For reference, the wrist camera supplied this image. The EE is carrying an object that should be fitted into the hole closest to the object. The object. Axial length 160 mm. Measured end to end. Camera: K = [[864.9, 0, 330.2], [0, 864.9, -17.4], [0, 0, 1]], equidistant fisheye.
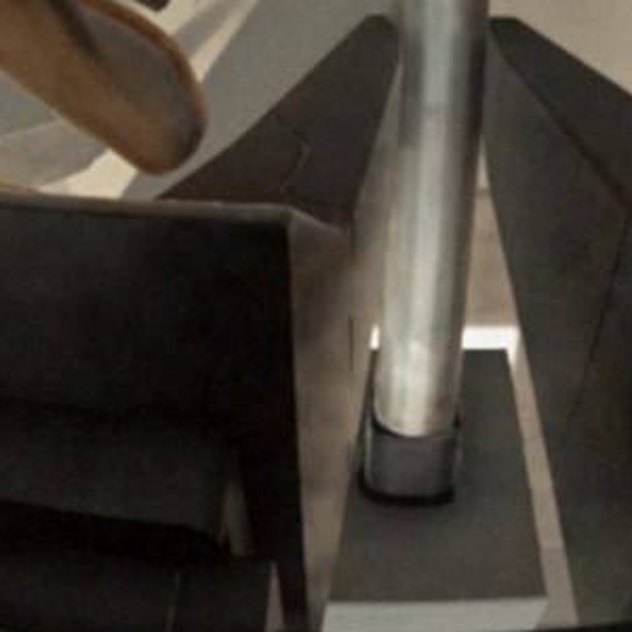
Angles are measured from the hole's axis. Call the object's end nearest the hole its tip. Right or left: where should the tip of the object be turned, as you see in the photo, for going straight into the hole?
left

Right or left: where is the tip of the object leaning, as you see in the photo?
right

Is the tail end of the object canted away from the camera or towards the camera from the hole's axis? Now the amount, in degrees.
away, 10°

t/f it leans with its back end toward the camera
false

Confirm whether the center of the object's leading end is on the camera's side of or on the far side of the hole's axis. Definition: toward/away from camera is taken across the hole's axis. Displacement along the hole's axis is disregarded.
camera's side

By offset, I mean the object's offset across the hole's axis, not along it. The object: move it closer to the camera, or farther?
Farther

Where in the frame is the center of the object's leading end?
[410, 469]

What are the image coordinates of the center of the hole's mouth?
[409, 465]

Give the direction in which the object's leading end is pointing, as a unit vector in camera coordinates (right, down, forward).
[0.00, 0.97, 0.25]

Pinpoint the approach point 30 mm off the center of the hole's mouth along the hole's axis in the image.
[427, 355]

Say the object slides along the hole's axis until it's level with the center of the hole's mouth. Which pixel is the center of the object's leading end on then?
[409, 475]

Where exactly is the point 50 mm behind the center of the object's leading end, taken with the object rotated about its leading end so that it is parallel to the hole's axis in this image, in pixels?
[444, 257]

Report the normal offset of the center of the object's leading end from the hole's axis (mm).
2.0 mm
